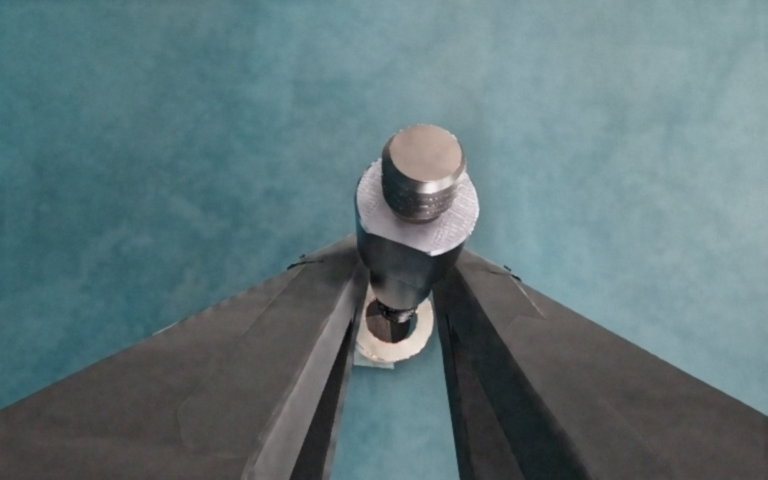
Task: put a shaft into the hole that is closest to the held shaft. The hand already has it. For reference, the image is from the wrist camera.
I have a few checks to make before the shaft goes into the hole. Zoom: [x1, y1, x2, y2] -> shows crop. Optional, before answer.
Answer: [320, 200, 490, 370]
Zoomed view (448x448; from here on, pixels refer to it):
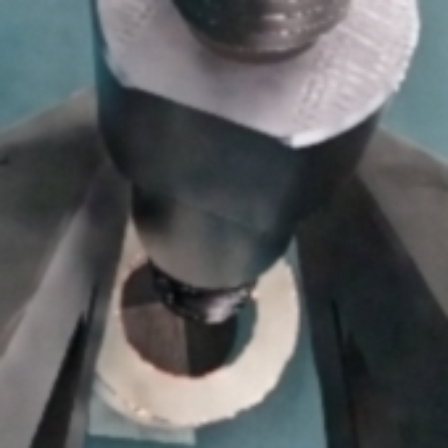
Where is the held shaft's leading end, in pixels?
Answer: (203, 273)
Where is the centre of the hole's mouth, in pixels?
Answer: (188, 307)
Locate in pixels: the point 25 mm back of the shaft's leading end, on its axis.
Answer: (220, 185)
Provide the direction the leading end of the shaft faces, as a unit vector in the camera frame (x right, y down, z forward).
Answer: [-0.03, 0.44, 0.90]
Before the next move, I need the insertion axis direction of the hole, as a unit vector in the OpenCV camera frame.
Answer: [-0.15, 0.33, 0.93]
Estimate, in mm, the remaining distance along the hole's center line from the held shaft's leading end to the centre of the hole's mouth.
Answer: Can't tell exactly when looking along the axis: about 1 to 15 mm. A look from the side would help.
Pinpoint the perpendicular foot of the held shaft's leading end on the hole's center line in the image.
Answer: (199, 296)
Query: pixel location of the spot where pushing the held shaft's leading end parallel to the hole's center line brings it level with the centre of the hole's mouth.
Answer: (192, 285)
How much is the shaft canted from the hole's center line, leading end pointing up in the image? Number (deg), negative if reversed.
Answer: -7
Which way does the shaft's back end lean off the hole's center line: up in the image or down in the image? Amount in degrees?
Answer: 7° up
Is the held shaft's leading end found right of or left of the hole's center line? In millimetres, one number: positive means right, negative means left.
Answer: 0
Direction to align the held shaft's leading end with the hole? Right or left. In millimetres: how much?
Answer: 0 mm
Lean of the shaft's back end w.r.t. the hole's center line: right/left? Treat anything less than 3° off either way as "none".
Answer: left
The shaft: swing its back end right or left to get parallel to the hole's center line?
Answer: right
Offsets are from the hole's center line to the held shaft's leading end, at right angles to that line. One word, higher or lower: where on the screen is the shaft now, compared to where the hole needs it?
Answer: higher
